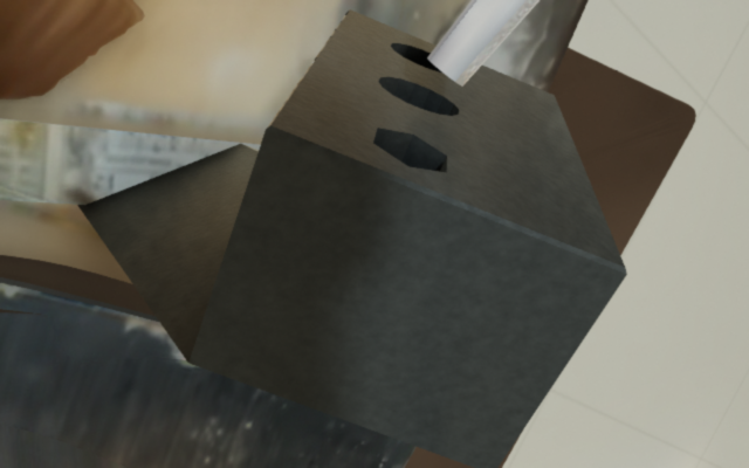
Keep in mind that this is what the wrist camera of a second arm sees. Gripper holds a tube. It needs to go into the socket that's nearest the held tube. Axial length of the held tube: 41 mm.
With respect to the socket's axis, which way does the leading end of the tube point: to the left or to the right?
left
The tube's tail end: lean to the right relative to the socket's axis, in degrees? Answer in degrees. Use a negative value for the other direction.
16
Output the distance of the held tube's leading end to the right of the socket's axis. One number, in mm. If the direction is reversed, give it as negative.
2
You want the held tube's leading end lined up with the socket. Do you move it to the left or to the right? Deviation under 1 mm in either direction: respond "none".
left
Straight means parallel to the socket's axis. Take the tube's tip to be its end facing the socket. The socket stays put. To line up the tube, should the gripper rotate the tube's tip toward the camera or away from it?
Rotate the tip 6° away from the camera.
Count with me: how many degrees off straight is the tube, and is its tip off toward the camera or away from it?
6 degrees, toward the camera.
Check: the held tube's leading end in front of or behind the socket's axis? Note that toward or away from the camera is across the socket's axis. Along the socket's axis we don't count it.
in front
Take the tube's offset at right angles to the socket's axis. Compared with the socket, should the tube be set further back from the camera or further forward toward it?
Further back
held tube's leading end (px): (444, 72)
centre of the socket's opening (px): (419, 95)
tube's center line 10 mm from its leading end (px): (492, 14)
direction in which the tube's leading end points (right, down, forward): [-0.62, 0.70, 0.36]
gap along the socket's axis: 5 mm
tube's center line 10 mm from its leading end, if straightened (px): (474, 3)
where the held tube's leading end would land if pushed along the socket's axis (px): (430, 103)
